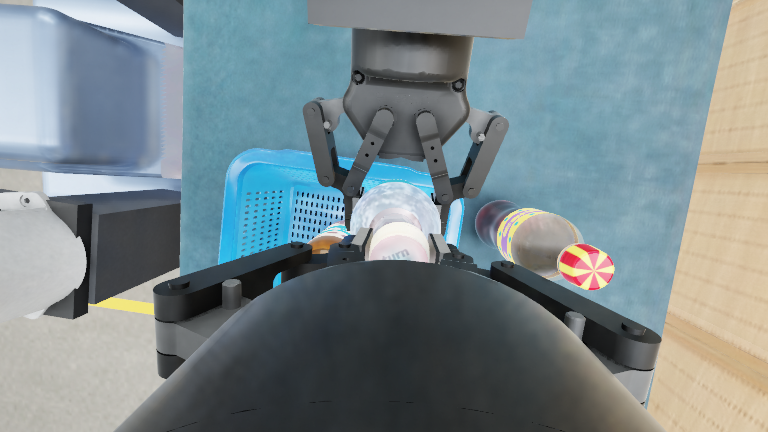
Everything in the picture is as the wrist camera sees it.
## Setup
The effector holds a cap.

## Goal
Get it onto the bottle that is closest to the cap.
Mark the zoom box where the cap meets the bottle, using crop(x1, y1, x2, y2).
crop(340, 180, 460, 300)
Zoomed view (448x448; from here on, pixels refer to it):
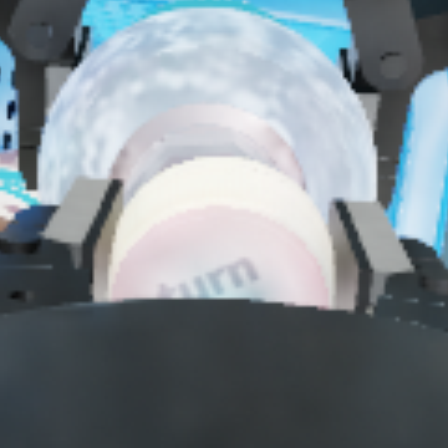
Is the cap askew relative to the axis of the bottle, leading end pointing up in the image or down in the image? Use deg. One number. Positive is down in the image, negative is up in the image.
-8.8
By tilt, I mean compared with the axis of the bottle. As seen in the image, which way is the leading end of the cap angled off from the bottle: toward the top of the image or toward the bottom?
top
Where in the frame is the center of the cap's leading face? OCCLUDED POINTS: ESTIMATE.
(221, 261)
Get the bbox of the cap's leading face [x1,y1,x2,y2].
[112, 156, 332, 361]
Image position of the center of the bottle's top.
(205, 226)
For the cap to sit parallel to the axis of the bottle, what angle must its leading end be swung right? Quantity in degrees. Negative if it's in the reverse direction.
-1.5
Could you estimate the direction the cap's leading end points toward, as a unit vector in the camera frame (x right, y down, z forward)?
[0.06, -0.28, 0.96]
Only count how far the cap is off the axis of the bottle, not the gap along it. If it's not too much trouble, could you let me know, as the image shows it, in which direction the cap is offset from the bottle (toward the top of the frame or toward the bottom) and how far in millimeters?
Toward the bottom of the frame, 4.0 mm
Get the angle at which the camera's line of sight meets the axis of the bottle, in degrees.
11.5 deg
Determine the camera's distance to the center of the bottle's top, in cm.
18.3 cm
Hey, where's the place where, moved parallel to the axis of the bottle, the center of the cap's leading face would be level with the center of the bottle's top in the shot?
(221, 253)
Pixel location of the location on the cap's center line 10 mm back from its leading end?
(220, 289)
